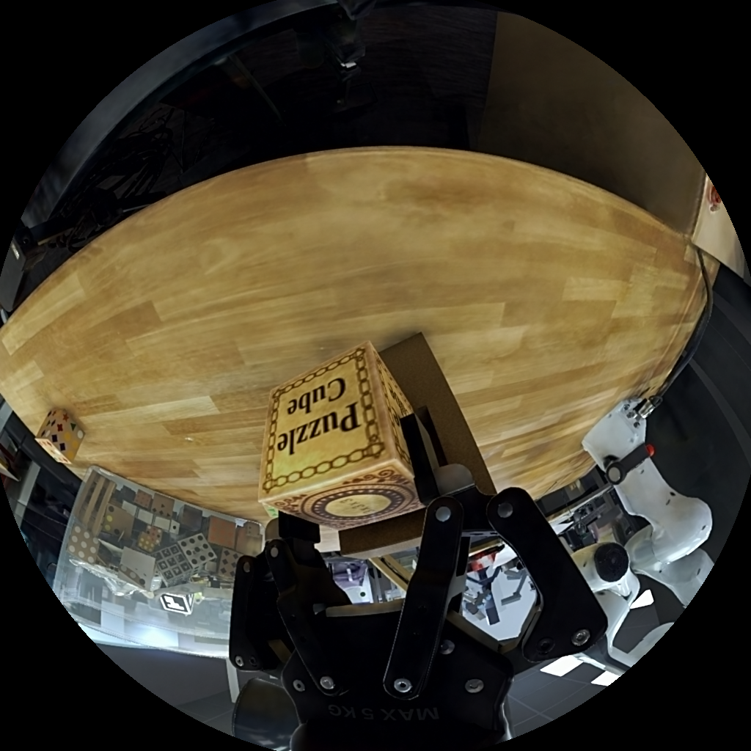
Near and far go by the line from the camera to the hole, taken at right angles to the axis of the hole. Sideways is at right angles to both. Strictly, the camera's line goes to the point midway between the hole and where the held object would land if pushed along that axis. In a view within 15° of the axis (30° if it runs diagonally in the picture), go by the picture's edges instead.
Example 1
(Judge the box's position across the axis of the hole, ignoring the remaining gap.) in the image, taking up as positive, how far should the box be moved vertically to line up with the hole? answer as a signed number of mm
+7.8 mm
